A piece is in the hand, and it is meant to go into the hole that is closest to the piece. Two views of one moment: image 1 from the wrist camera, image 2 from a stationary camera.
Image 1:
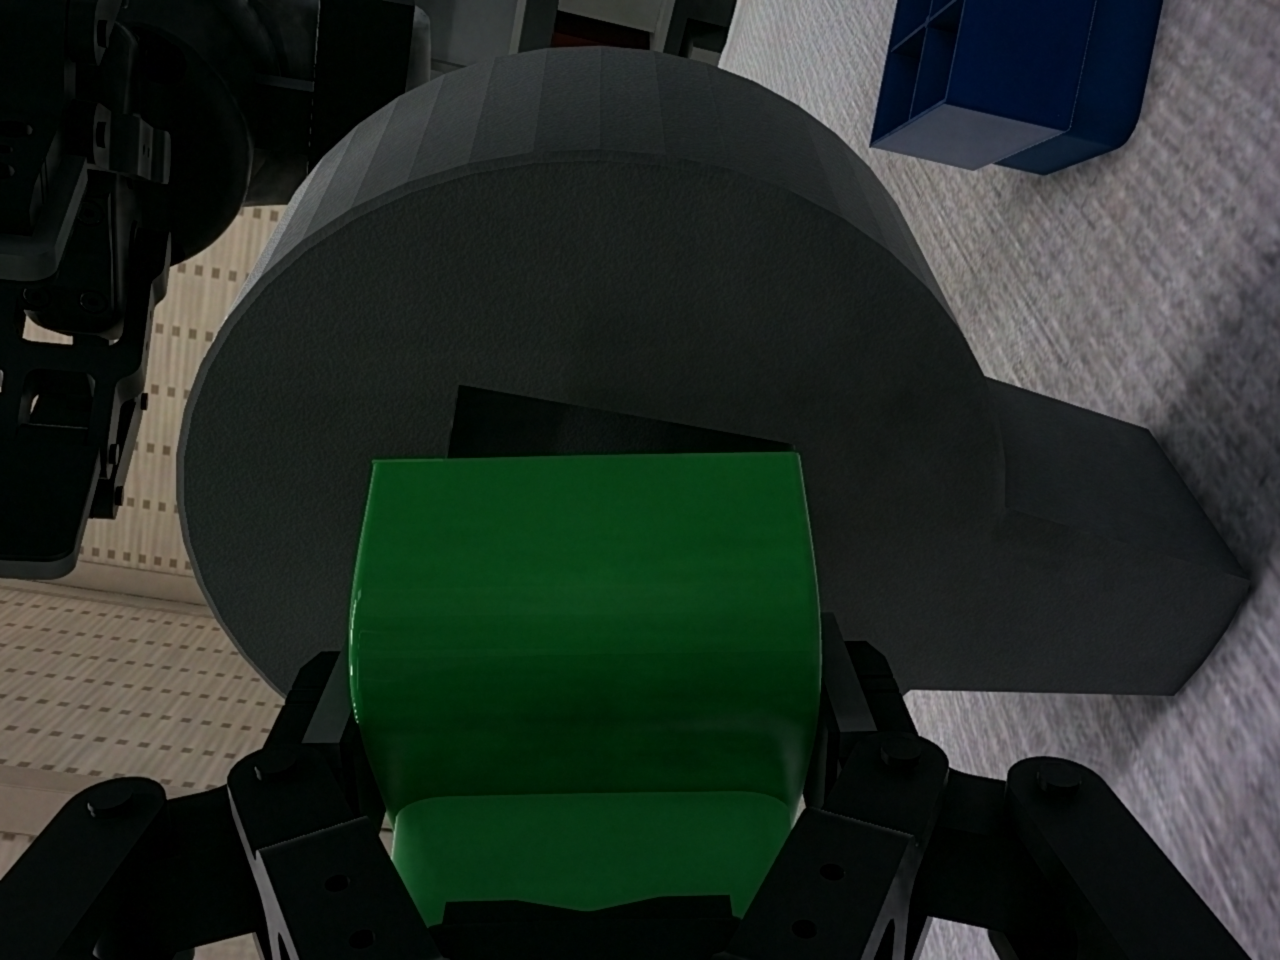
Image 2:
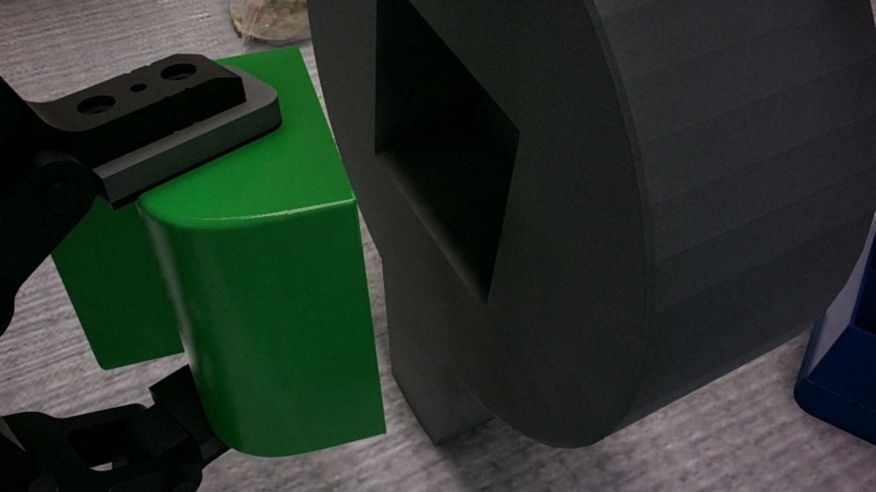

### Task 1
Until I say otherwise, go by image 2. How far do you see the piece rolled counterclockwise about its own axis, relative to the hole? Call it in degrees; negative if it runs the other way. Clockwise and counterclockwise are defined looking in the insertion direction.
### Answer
13
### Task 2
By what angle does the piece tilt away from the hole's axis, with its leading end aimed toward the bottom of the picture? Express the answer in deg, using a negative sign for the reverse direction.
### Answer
8
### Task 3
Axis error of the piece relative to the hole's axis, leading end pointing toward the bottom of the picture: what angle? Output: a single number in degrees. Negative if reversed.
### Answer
8
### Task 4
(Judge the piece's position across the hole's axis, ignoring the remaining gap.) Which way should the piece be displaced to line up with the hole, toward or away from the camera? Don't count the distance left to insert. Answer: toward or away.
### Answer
away
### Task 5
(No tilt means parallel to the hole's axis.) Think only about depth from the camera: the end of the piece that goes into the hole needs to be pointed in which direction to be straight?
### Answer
Away from the camera
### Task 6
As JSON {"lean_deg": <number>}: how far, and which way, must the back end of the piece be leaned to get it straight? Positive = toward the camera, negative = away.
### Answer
{"lean_deg": 10}
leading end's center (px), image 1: [592, 583]
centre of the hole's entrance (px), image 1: [595, 547]
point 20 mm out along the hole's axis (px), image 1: [594, 614]
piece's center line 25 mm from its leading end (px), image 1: [591, 715]
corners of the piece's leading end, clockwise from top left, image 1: [369, 458], [801, 451], [766, 680], [427, 687]
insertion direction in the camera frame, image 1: [-0.02, -0.59, 0.81]
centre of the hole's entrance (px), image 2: [433, 145]
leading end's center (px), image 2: [341, 235]
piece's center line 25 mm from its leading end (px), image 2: [226, 259]
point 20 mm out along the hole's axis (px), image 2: [361, 169]
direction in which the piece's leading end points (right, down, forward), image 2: [0.96, -0.21, 0.19]
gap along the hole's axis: 34.7 mm
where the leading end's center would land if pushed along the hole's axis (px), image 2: [475, 185]
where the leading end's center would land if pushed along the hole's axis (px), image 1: [593, 463]
